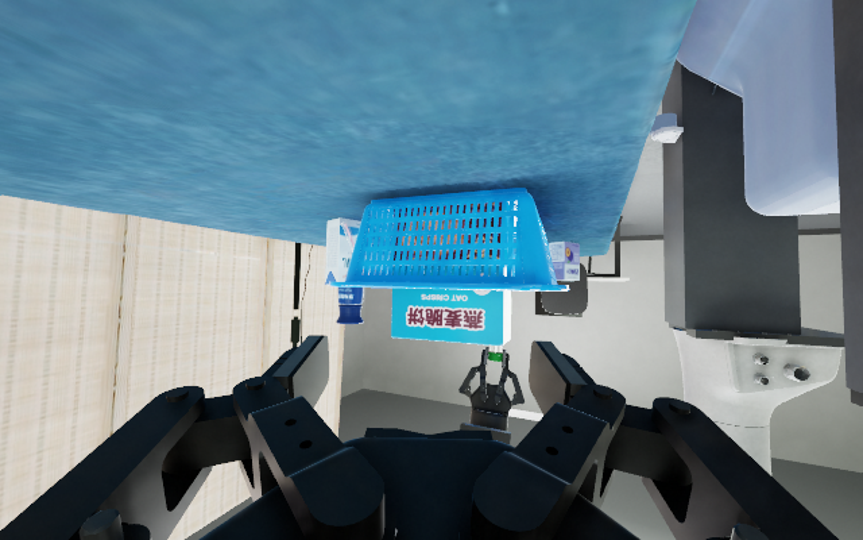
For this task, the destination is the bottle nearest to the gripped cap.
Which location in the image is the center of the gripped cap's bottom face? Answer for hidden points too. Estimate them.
(495, 352)

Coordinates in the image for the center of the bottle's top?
(495, 351)

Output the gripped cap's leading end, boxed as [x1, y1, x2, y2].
[488, 351, 503, 353]

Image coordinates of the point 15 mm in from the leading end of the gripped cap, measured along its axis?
(495, 359)

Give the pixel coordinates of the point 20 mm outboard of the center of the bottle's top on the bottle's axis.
(495, 361)

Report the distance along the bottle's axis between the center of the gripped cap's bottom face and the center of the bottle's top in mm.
Hard to tell from this far: roughly 0 to 62 mm. A closer look would help.

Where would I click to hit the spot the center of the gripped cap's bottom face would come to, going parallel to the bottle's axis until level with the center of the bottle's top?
(495, 351)

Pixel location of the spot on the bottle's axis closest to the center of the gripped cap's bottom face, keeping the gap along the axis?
(495, 352)
